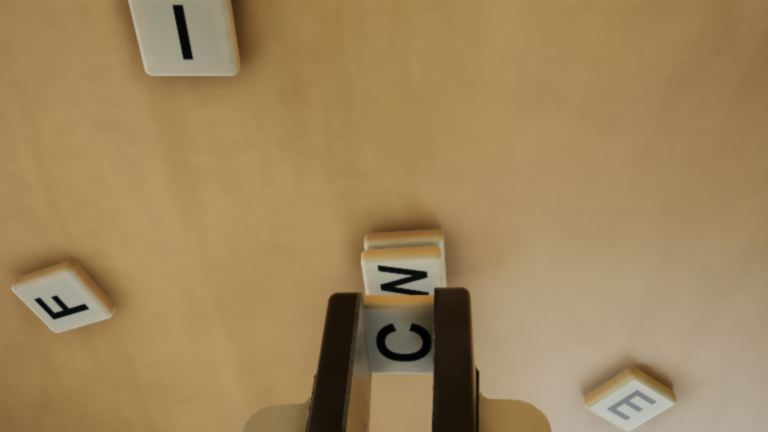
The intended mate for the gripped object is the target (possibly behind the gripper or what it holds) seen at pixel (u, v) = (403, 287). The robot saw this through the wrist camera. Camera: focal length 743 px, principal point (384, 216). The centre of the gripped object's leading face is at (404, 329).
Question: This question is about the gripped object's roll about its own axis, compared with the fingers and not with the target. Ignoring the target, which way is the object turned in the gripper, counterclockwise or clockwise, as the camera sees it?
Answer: It's turned clockwise in the gripper.
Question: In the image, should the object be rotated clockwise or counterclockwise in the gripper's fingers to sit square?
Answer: counterclockwise
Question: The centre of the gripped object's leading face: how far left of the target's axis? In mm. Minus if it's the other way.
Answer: 0
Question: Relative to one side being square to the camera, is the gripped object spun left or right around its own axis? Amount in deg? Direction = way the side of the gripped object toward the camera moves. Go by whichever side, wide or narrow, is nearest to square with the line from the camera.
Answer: Left, 5.2°
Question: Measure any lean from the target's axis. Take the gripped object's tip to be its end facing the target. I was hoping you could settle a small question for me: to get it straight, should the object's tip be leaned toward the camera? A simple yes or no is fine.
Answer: Yes
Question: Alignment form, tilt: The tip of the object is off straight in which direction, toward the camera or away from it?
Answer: The tip is off straight by 10.5° away from the camera.
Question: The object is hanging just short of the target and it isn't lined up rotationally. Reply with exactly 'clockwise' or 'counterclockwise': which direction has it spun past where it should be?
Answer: clockwise
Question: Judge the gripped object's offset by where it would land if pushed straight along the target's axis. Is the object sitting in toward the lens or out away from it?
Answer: in
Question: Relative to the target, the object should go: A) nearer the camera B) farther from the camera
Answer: B
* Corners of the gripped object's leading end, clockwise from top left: (358, 292), (448, 292), (448, 364), (363, 363)
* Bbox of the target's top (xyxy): [359, 255, 445, 316]
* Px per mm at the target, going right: 4.2
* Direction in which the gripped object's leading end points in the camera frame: [0.07, -0.47, 0.88]
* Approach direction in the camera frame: [0.03, -0.63, 0.78]
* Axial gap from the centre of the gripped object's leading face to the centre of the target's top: 18 mm
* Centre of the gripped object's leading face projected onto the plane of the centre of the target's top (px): (404, 273)
